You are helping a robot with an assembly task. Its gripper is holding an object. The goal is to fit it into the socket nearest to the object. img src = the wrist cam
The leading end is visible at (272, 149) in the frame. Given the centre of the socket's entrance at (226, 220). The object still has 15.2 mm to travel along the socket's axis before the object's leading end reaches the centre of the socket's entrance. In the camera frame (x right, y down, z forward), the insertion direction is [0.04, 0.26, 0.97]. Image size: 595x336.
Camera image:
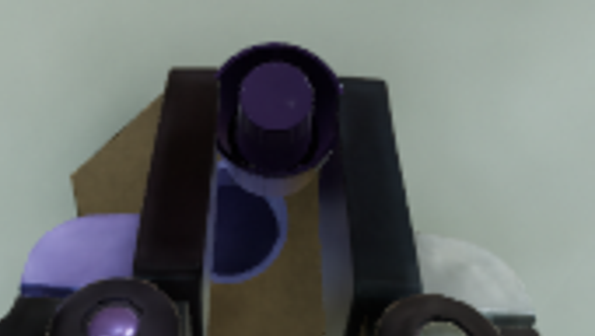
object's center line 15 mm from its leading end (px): (274, 124)
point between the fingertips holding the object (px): (270, 126)
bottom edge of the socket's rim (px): (226, 275)
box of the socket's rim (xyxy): [173, 168, 280, 275]
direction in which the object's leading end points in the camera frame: [0.04, 0.27, 0.96]
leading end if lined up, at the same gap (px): (222, 207)
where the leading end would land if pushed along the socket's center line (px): (271, 168)
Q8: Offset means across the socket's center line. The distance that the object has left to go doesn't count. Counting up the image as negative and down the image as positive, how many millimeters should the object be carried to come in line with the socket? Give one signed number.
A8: +9.3 mm
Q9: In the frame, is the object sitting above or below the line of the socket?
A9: Above
